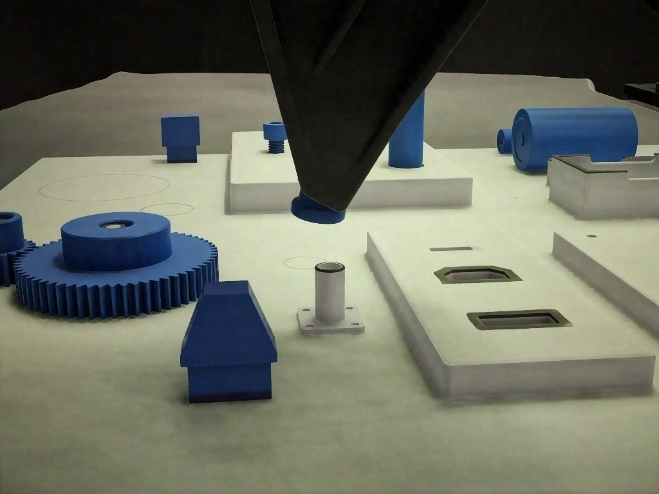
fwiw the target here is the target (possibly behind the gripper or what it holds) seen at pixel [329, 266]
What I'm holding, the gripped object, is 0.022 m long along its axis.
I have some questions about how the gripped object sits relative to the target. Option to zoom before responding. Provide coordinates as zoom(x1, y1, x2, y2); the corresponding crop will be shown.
zoom(260, 190, 370, 300)
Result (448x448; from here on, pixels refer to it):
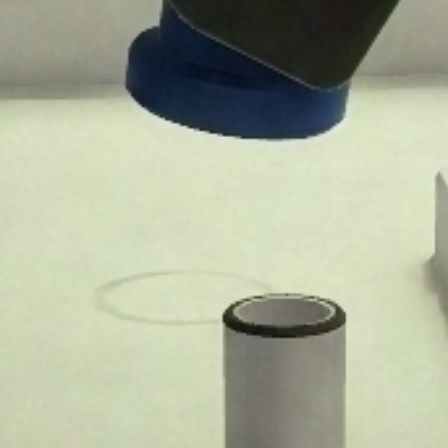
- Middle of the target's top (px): (284, 310)
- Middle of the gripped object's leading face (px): (234, 104)
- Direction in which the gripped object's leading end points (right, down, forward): [-0.15, 0.93, 0.34]
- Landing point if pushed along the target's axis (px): (235, 319)

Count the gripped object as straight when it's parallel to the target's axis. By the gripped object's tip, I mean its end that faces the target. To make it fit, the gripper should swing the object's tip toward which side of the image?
Right

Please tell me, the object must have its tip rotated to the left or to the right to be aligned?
To the right.

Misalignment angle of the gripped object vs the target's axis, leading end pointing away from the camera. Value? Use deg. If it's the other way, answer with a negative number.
3.8

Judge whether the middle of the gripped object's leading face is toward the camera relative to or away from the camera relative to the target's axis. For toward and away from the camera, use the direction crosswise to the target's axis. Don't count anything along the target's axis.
Toward
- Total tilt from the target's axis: 9.8 degrees
